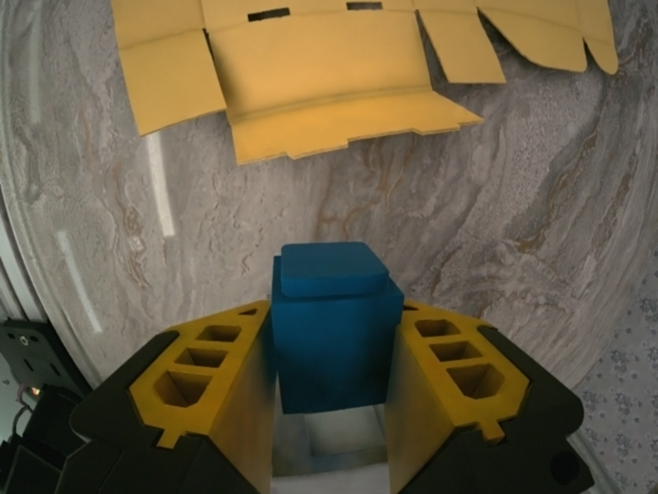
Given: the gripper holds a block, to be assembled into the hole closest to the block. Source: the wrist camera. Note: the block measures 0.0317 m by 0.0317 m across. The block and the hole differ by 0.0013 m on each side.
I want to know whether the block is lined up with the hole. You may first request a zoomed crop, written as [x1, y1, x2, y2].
[180, 134, 540, 494]
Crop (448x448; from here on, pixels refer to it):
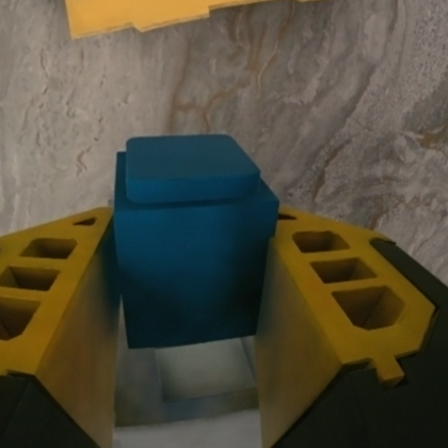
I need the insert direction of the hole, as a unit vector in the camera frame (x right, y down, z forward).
[-0.01, 0.89, 0.45]
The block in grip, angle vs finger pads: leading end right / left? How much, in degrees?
left, 0.8°
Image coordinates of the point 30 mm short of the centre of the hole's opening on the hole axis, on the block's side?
(216, 285)
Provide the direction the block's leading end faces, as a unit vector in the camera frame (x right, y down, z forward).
[-0.01, 0.95, 0.32]
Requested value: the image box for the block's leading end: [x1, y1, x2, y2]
[124, 261, 258, 350]
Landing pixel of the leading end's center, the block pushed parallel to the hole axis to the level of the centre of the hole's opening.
(184, 344)
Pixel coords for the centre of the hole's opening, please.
(210, 346)
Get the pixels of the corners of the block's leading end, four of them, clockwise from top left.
(124, 269), (227, 261), (258, 335), (128, 350)
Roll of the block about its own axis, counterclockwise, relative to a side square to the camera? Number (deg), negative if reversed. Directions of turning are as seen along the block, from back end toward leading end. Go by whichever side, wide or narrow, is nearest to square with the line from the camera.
9.3
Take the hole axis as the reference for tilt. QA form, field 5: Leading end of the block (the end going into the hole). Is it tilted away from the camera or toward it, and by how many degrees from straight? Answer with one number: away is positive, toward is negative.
-8.3°
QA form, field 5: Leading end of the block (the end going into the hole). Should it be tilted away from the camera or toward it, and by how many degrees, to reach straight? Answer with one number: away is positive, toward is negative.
8.3°
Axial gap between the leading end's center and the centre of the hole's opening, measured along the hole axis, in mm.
22 mm
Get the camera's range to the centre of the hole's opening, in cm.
12.2 cm
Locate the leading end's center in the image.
(184, 301)
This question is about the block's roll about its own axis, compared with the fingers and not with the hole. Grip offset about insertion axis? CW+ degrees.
-7.9°
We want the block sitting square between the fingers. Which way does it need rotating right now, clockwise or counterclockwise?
It needs rotating clockwise, by 7.9°.
